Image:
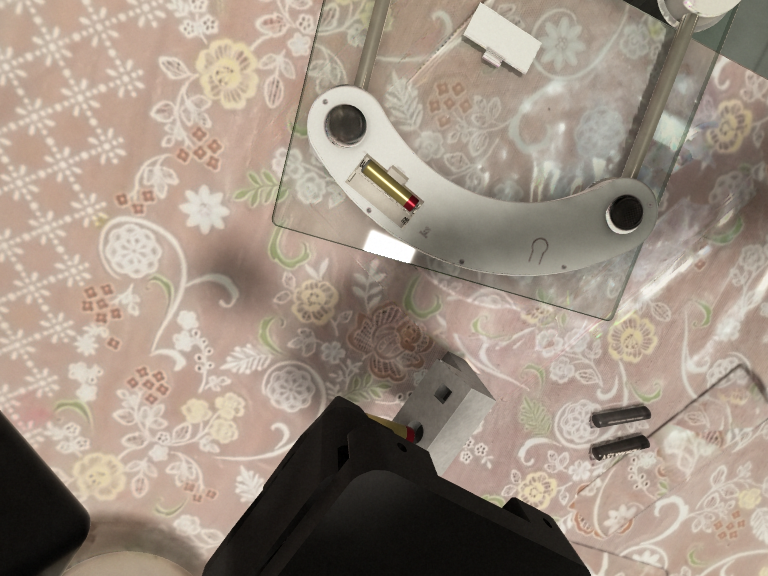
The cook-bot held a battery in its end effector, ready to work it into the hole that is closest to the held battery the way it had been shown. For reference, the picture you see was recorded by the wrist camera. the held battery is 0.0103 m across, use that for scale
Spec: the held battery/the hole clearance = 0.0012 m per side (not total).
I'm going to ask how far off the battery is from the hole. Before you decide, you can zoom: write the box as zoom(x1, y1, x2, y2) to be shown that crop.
zoom(350, 400, 450, 500)
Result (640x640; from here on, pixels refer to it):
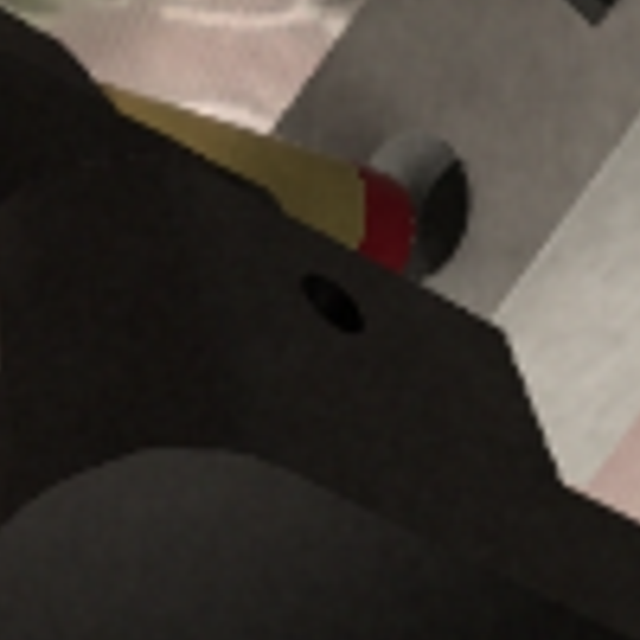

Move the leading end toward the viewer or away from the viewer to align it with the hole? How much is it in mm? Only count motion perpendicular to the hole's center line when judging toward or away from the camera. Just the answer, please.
Away, 0.1 mm

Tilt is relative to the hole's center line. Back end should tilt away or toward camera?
toward
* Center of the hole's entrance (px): (412, 205)
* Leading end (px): (386, 236)
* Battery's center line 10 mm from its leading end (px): (305, 213)
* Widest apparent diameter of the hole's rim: 152 px
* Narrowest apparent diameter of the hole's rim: 115 px
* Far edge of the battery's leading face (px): (350, 226)
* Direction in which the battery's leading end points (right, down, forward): [0.73, 0.43, 0.53]
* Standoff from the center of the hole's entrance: 2.7 mm
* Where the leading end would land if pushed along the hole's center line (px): (404, 242)
